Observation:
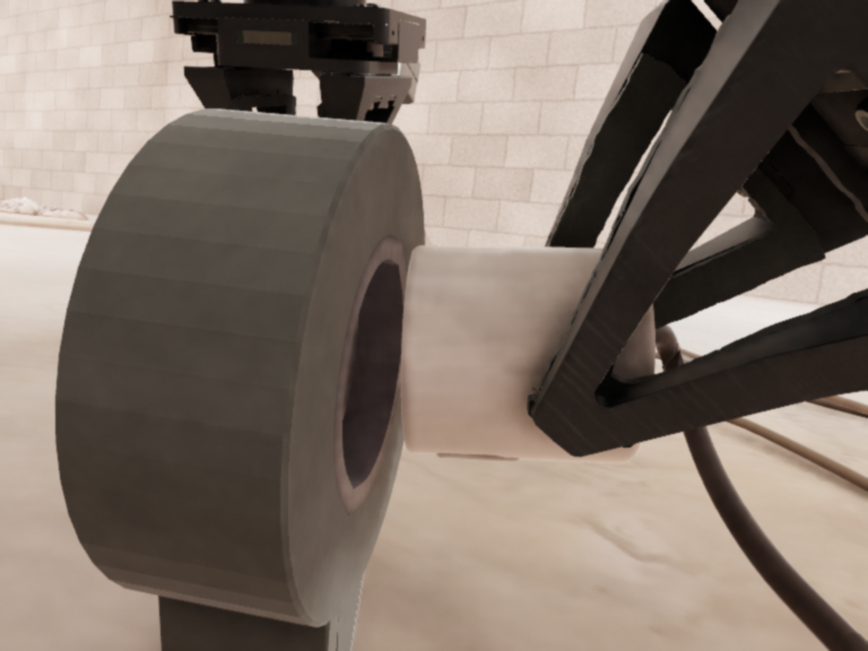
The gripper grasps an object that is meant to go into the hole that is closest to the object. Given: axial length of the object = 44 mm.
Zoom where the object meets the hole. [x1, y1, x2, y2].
[300, 151, 800, 651]
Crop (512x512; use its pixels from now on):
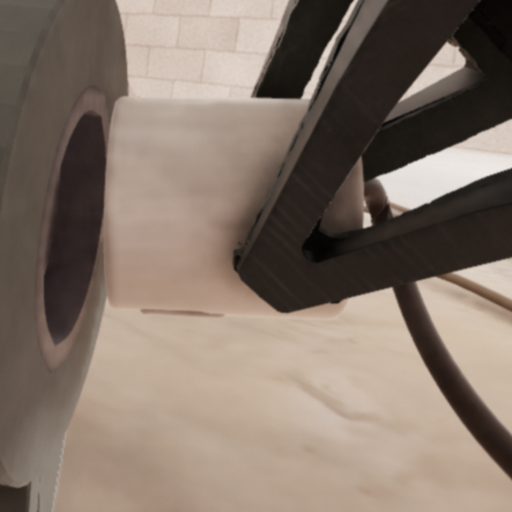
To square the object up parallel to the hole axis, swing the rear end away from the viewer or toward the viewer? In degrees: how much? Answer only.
Toward, 5°
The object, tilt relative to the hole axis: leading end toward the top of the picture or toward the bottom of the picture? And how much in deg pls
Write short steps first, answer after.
Leading end at (114, 202)
30 mm back along its center line: (267, 207)
If it were straight, that would be at (267, 223)
The difference has a component of 16.1 px toward the top of the picture
At about 5.2 px/mm, that's 16.1 / 5.2 = 3.1 mm
Its rear end leans asin(3.1 / 30) = 6° that way, so its leading end points toward the bottom of the picture
Answer: Down, 6°
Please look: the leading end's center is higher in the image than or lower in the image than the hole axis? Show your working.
Leading end at (114, 202), hole at (79, 225)
Gap along the axis ≈ 4.9 mm
Pushed straight in, it lands at (90, 199)
Its miss has a component of 27.4 px toward the top of the picture
Scale that way ≈ 5.19 px/mm
Offset = 27.4 / 5.19 = 5.3 mm
Answer: Higher
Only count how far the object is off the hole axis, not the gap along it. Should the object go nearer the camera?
Yes
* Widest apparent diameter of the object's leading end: 213 px
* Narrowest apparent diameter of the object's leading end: 19 px
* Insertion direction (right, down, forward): [-0.98, -0.13, 0.15]
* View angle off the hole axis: 77°
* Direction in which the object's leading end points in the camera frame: [-1.00, -0.03, 0.06]
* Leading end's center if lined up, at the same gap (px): (104, 228)
